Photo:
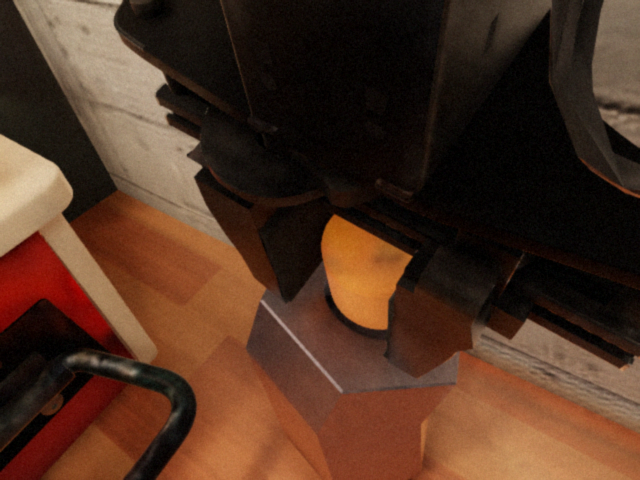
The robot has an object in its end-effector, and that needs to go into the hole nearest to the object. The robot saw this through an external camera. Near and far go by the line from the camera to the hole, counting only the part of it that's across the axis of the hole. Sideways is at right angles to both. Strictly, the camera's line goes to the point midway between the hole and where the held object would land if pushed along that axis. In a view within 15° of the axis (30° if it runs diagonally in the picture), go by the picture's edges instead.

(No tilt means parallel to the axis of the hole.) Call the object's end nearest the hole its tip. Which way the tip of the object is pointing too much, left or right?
It points too much to the right.
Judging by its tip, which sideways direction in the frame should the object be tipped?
Left
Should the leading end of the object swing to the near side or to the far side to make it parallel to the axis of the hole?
near side
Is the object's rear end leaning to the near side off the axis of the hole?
yes
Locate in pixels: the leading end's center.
(379, 284)
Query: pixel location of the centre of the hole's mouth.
(371, 298)
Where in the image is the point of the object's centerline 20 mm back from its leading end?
(378, 251)
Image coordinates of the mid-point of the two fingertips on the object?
(364, 291)
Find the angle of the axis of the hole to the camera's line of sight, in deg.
43.8°
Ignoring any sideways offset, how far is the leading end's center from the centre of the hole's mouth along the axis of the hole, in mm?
6.1 mm
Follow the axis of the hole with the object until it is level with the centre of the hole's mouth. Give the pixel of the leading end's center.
(371, 297)
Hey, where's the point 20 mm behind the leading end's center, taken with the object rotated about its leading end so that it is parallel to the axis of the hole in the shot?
(406, 233)
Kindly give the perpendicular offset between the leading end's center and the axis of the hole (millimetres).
0.4 mm
